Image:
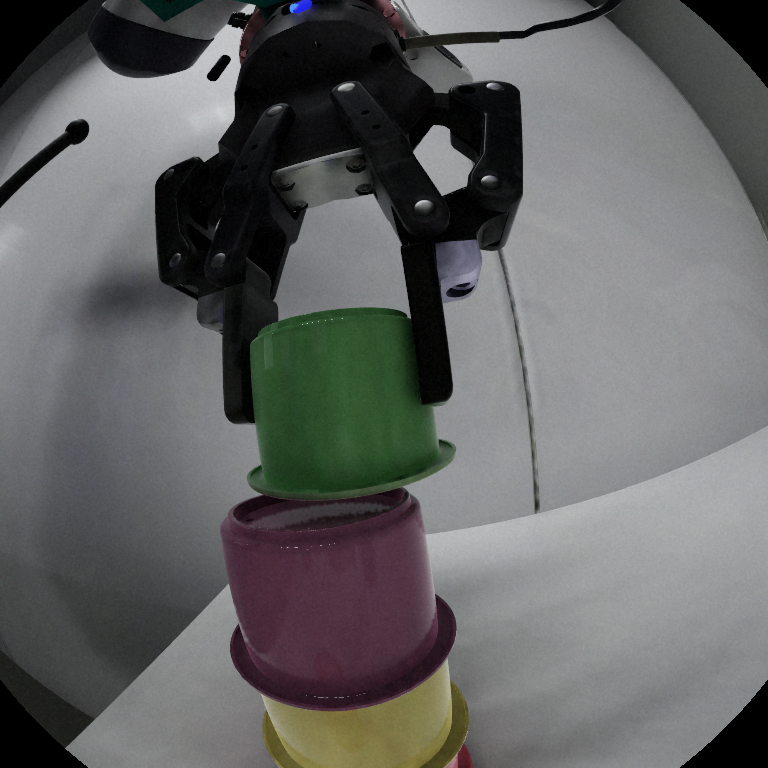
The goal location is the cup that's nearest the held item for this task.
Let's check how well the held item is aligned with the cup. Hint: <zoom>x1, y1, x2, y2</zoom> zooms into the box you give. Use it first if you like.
<zoom>150, 230, 520, 600</zoom>
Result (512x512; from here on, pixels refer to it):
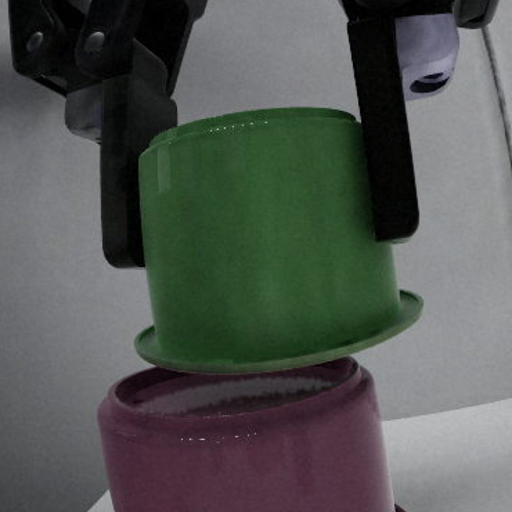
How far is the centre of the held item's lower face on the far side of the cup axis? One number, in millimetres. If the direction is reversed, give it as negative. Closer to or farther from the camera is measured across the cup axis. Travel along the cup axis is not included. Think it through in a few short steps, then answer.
Lower end at [279, 326], cup at [232, 374]
Gap along the axis ≈ 5.7 mm
Pushed straight on, it lands at [283, 355]
Its miss has a component of 12.7 px away from the camera
Scale that way ≈ 1.22 px/mm
Offset = 12.7 / 1.22 = 10.4 mm
Answer: 10.4
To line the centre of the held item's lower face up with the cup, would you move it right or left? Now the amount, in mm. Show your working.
Lower end at [279, 326], cup at [232, 374]
Gap along the axis ≈ 5.7 mm
Pushed straight on, it lands at [283, 355]
Its miss has a component of 52.8 px right
Scale that way ≈ 5.54 px/mm
Offset = 52.8 / 5.54 = 9.5 mm
Answer: 9.5 mm left
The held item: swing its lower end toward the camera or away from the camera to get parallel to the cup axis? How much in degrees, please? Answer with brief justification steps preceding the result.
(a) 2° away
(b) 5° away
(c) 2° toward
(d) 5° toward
Lower end at [279, 326]
30 mm back along its center line: [257, 170]
If it were straight, that would be at [262, 171]
The difference has a component of 2.7 px toward the camera
At about 1.03 px/mm, that's 2.7 / 1.03 = 2.6 mm
Its upper end leans asin(2.6 / 30) = 5° that way, so its lower end points away from the camera
Answer: d
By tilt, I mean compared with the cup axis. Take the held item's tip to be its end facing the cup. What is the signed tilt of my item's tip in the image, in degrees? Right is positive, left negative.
2°
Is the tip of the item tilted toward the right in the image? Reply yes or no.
yes
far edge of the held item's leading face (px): [270, 302]
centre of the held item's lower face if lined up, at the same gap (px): [227, 342]
